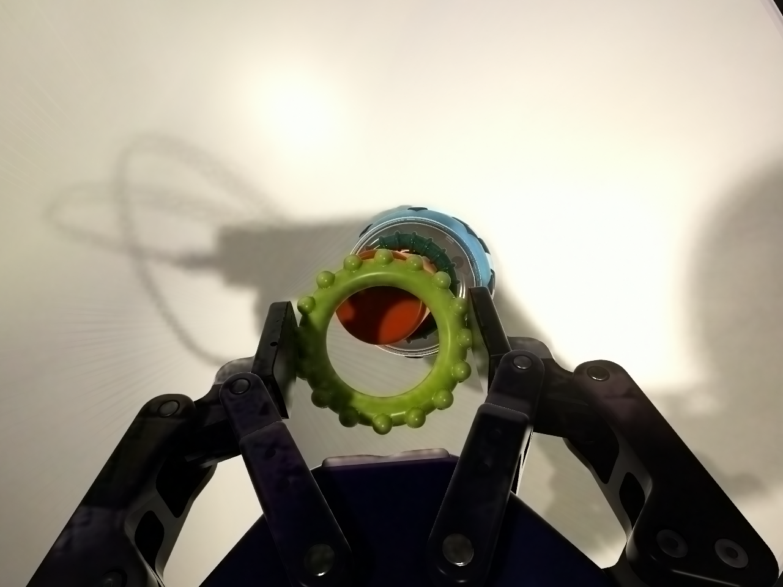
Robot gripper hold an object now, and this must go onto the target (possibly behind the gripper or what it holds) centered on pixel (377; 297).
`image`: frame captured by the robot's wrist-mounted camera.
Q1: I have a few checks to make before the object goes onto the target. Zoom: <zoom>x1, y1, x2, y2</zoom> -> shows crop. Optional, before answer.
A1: <zoom>220, 180, 540, 500</zoom>
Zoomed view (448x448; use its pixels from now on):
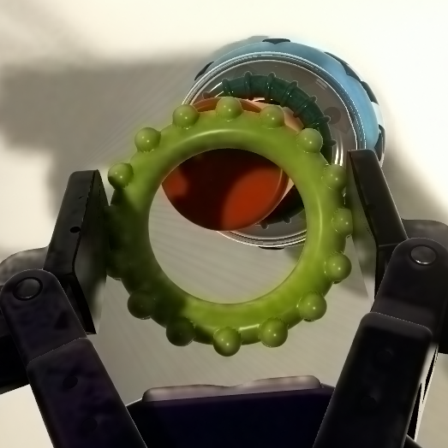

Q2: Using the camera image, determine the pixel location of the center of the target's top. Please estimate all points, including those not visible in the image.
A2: (220, 165)

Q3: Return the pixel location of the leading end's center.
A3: (228, 227)

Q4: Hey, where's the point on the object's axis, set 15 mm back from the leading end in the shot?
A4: (227, 219)

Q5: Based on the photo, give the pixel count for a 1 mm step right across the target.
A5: 3.3

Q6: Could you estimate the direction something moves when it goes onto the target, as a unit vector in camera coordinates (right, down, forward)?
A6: [0.18, -0.07, 0.98]

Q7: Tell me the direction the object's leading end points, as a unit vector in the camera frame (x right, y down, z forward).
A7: [0.01, 0.24, 0.97]

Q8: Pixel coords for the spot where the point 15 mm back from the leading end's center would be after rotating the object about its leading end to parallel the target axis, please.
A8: (216, 237)

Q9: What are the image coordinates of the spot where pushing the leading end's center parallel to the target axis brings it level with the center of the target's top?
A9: (237, 220)

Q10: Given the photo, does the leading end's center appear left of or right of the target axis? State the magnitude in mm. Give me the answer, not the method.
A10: right, 5 mm

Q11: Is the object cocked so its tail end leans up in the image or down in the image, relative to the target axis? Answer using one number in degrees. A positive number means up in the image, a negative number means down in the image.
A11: 18

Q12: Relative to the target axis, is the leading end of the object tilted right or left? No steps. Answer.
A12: left

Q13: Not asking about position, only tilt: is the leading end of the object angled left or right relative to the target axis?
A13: left

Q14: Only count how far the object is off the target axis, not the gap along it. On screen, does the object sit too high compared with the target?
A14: No

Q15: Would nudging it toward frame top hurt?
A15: No

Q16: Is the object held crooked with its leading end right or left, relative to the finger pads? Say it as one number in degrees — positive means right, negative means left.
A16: 0
